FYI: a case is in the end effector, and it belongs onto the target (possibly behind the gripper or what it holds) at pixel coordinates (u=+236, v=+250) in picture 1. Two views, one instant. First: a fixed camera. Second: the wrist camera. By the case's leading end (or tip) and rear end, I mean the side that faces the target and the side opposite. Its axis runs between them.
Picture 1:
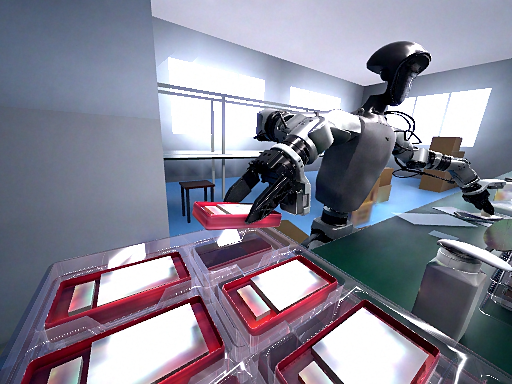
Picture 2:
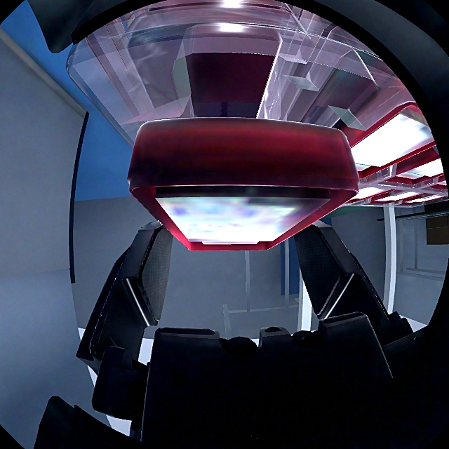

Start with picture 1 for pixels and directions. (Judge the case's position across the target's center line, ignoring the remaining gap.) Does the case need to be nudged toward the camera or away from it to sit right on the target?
Away from it

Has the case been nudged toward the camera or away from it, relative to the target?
Toward it

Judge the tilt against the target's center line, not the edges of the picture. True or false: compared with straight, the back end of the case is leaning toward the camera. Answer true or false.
false

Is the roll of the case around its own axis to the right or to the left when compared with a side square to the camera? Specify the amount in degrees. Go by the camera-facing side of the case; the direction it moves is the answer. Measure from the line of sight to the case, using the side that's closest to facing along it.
Right, 31.7°

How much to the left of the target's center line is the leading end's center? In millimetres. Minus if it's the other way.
-1

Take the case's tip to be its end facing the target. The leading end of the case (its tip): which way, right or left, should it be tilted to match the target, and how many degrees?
Right, 8.2°

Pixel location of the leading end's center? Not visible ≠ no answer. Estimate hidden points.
(237,221)

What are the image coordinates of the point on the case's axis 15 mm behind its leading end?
(239,210)

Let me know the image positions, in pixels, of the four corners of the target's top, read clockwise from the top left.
(194,255), (260,236), (273,246), (203,269)

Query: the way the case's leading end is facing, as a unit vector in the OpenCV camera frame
[-0.17, 0.97, 0.15]

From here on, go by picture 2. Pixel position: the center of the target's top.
(226,113)

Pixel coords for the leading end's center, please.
(233,197)

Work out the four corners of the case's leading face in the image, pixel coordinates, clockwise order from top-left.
(136,119), (347,128), (266,225), (190,225)

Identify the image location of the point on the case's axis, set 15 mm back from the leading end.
(234,226)

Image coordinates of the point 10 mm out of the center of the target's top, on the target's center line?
(227,128)

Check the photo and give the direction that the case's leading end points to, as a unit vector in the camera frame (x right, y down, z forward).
[-0.01, -0.97, 0.25]

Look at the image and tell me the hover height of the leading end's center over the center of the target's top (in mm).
49 mm

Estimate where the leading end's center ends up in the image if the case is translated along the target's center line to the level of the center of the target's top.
(230,113)

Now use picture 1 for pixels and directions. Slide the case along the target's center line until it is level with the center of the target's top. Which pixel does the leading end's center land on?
(236,251)

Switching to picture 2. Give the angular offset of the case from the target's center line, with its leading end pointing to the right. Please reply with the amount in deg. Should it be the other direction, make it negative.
0.5
